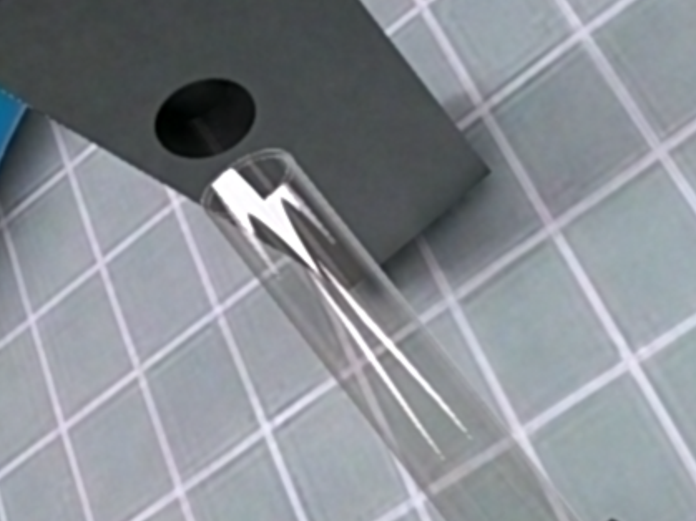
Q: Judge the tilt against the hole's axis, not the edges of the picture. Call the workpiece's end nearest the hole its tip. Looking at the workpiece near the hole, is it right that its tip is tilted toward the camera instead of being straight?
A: Yes

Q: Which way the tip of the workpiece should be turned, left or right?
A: It should be turned to the right.

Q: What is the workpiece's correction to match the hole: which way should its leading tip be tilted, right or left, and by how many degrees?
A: Right, 4 degrees

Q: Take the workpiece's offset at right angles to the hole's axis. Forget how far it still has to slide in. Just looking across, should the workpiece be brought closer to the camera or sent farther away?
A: farther away

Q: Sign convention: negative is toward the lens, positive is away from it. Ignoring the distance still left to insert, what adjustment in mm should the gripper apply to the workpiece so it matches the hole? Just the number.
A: 3.5
